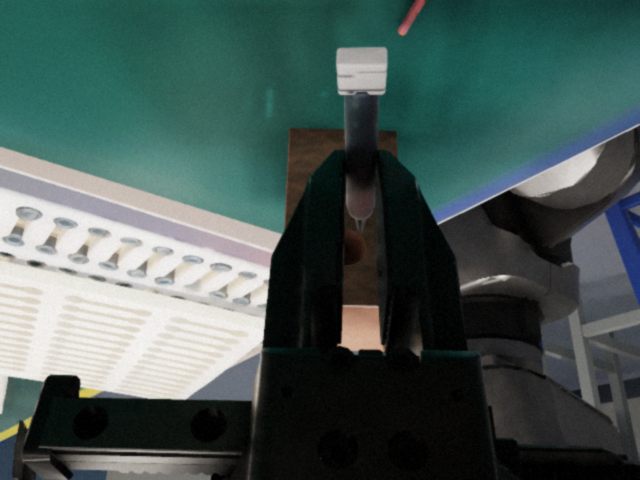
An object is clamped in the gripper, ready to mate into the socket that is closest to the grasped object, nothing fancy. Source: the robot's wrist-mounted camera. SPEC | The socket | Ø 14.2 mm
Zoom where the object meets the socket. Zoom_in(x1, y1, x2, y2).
zoom_in(300, 170, 420, 290)
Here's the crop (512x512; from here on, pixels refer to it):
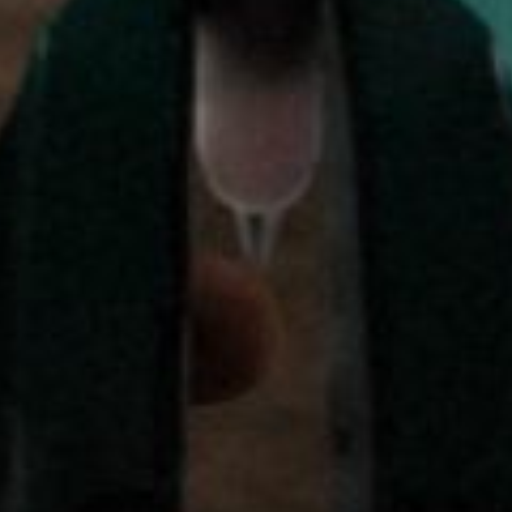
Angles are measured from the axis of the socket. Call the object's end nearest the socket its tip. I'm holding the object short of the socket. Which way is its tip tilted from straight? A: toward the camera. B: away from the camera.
B
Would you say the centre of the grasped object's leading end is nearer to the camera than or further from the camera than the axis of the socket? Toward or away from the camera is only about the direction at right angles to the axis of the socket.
Further
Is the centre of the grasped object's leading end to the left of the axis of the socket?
No
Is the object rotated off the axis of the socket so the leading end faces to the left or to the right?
Right
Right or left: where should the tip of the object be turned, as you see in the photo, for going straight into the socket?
left
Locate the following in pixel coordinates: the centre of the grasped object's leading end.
(257, 265)
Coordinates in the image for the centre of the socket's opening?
(198, 328)
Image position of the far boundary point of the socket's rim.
(209, 254)
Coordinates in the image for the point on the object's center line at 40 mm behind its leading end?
(259, 72)
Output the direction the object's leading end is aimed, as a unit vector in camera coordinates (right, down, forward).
[0.06, 0.32, 0.95]
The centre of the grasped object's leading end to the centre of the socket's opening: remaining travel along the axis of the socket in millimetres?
6 mm
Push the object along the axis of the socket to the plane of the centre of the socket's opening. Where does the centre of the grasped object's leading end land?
(252, 297)
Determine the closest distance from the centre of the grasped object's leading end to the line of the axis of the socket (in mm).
6 mm
